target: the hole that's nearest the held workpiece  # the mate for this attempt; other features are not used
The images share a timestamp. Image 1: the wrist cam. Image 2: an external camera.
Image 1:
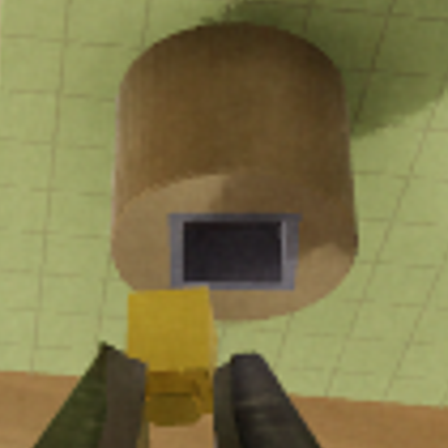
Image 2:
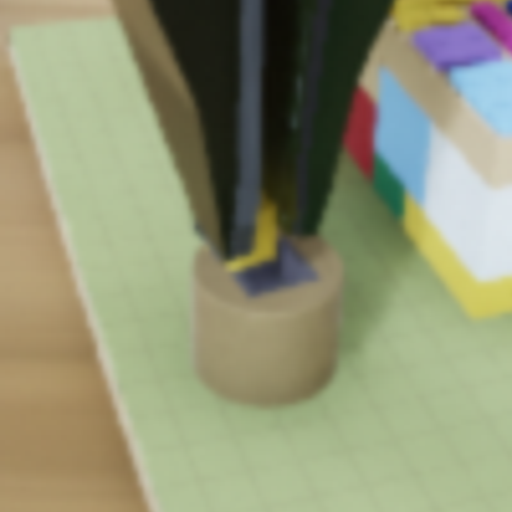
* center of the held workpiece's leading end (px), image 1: [172, 313]
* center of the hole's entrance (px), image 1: [233, 252]
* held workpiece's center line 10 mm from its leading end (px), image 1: [172, 398]
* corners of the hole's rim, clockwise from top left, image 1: [181, 220], [287, 220], [282, 283], [182, 282]
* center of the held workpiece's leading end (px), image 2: [240, 251]
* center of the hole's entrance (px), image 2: [268, 266]
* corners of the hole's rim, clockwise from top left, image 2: [226, 256], [282, 242], [311, 276], [253, 291]
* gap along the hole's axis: 6.1 mm
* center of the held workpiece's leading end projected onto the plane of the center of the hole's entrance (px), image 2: [239, 281]
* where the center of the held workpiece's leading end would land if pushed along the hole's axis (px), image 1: [173, 264]
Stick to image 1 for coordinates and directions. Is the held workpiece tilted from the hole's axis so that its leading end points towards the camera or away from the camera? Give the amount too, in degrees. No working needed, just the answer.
1° away
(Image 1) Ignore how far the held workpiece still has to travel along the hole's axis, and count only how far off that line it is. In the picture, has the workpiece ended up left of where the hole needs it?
Yes
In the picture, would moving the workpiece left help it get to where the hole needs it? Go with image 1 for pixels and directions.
No
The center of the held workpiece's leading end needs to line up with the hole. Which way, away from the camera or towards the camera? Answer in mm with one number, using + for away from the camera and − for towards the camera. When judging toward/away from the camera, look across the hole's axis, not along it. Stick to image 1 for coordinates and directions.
-2.0
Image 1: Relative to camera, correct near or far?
Near
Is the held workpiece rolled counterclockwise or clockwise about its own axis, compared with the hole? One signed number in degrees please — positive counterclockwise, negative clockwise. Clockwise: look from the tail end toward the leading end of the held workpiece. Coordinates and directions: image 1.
7
